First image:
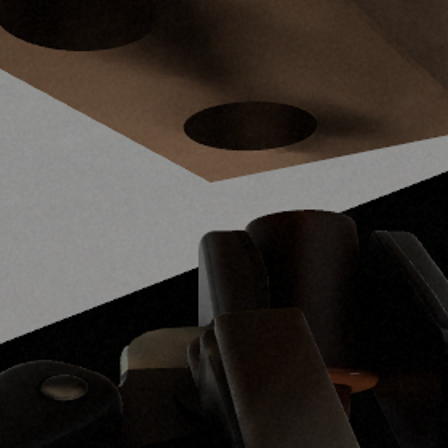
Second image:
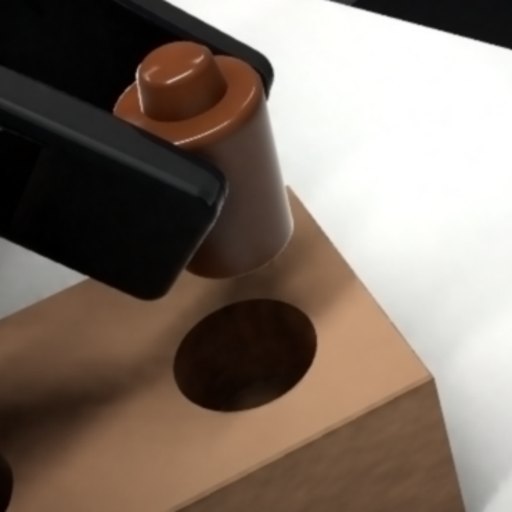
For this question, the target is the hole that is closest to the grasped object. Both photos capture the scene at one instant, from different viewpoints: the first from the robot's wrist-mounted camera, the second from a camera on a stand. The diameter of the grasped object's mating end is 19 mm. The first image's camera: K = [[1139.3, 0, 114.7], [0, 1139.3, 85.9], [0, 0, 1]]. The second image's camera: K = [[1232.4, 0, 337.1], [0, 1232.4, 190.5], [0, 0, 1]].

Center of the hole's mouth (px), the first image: (249, 127)
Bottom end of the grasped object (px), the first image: (299, 226)
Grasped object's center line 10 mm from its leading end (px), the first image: (304, 290)
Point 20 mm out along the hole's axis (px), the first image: (254, 250)
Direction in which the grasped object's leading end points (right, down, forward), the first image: [-0.01, -0.91, 0.41]
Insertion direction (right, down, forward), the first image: [0.02, -0.92, 0.40]
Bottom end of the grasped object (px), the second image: (234, 237)
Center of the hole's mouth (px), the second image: (244, 352)
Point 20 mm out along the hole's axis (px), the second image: (207, 253)
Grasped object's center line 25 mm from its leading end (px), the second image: (183, 91)
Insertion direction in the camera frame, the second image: [0.20, 0.74, 0.64]
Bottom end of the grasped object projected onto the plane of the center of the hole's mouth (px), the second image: (261, 315)
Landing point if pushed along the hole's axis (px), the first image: (294, 130)

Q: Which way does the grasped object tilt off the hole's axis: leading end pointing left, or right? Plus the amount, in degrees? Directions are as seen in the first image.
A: Left, 1°

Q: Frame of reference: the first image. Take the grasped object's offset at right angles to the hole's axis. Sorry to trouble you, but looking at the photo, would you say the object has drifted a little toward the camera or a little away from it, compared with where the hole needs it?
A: away

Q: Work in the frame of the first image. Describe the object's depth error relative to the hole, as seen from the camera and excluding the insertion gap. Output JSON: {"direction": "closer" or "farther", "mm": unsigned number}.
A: {"direction": "farther", "mm": 2.0}
